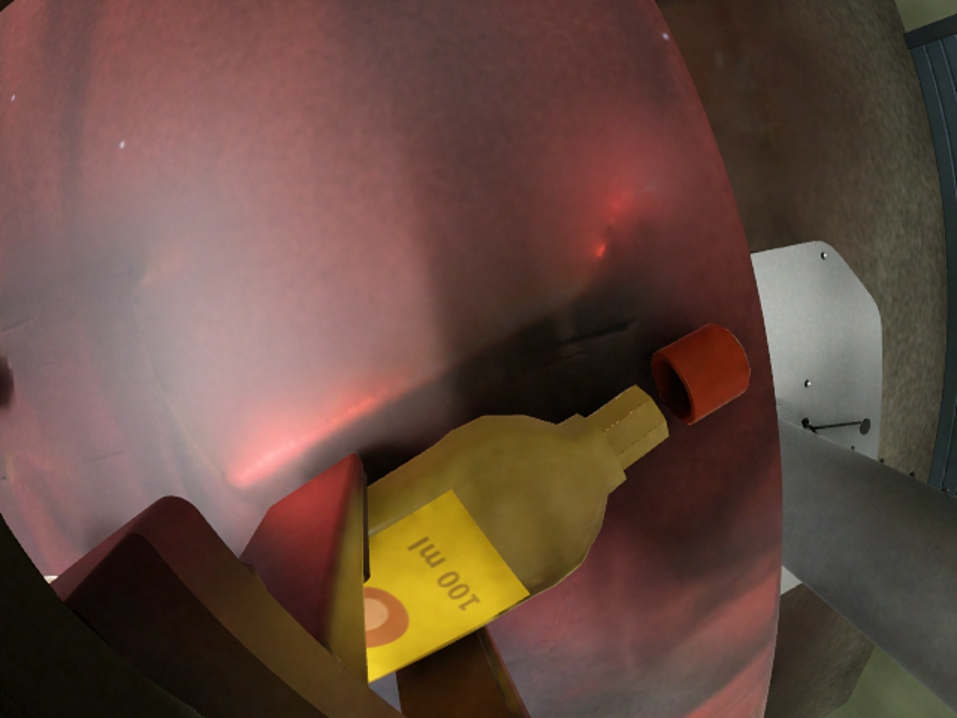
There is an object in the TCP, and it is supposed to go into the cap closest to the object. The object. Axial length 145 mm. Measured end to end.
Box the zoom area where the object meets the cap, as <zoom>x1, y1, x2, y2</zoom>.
<zoom>430, 260, 740, 570</zoom>
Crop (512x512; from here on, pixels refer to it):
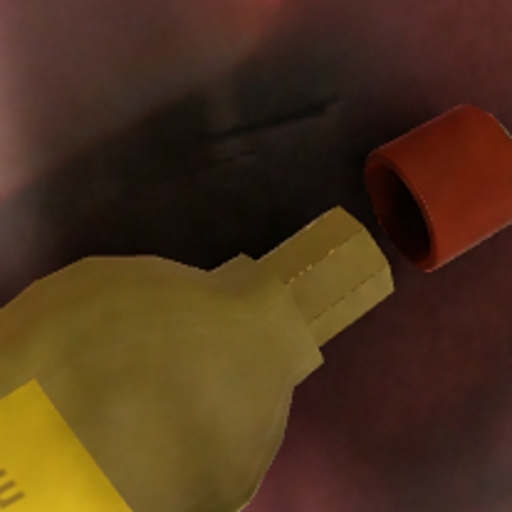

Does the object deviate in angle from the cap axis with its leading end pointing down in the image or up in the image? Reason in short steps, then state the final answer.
Leading end at (360,250)
50 mm back along its center line: (71,446)
If it were straight, that would be at (48,404)
The difference has a component of 47.5 px down in the image
At about 7.03 px/mm, that's 47.5 / 7.03 = 6.8 mm
Its back end leans asin(6.8 / 50) = 8° that way, so its leading end points up in the image
Final answer: up

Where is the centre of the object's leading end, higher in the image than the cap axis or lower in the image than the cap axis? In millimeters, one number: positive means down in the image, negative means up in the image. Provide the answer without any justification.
2.0

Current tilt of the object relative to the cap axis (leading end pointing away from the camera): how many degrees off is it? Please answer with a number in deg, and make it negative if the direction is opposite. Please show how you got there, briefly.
If it were straight, the object would be seen about 72° from end-on
It's seen about 72° from end-on
Its back end leans 72 - 72 = 0°
Final answer: 0
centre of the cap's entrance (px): (397,213)
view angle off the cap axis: 68°
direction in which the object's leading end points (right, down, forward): [0.84, -0.54, 0.08]
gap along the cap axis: 8.7 mm
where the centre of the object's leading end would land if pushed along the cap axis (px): (408,223)
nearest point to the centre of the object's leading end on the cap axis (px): (350,239)
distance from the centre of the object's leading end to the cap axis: 2.9 mm
